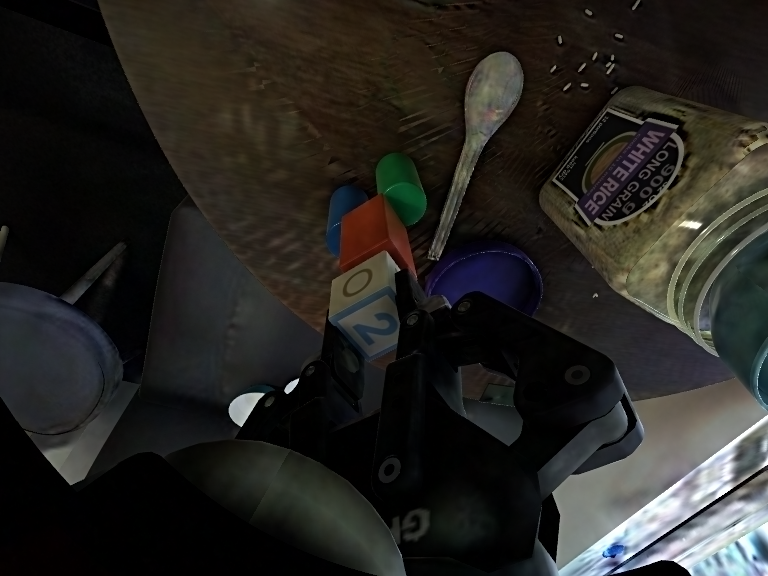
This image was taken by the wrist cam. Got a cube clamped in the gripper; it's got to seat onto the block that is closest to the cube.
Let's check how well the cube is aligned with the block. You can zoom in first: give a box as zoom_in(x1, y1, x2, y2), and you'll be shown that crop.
zoom_in(270, 210, 420, 360)
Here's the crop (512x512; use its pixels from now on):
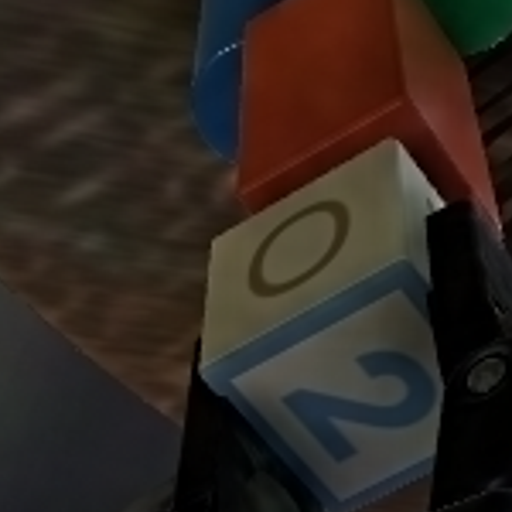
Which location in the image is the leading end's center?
(360, 262)
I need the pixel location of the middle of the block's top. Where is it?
(371, 218)
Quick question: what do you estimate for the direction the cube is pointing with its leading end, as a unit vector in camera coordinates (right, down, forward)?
[-0.05, -0.56, 0.82]
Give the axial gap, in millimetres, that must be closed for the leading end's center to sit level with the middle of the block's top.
11 mm
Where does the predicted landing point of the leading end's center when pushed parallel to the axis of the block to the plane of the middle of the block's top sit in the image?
(357, 219)
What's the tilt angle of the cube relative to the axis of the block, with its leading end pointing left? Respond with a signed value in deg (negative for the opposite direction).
-1
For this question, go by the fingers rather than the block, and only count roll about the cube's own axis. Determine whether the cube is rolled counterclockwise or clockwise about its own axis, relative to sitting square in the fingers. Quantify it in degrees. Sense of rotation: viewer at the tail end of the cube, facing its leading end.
Counterclockwise, 1 deg
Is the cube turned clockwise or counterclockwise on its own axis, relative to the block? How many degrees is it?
Counterclockwise, 1 deg
